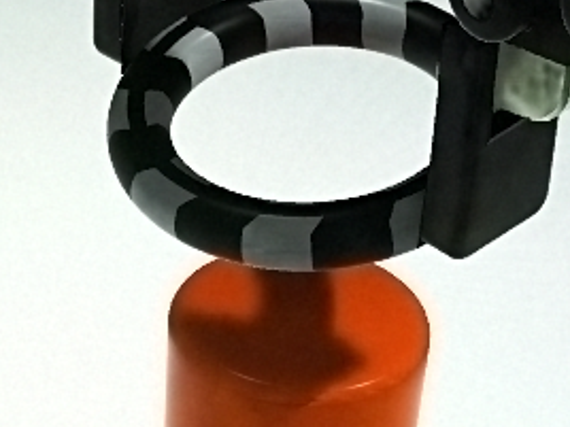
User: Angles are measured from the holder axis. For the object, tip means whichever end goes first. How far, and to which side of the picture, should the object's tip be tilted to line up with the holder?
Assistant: 7° to the left

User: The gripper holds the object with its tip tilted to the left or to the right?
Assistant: The tip is tilted to the right.

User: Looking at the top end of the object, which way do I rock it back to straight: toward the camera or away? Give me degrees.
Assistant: Away from the camera, 8°

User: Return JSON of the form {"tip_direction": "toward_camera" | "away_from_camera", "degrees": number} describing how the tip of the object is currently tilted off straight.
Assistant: {"tip_direction": "away_from_camera", "degrees": 8}

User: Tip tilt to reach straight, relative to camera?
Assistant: 8° toward the camera.
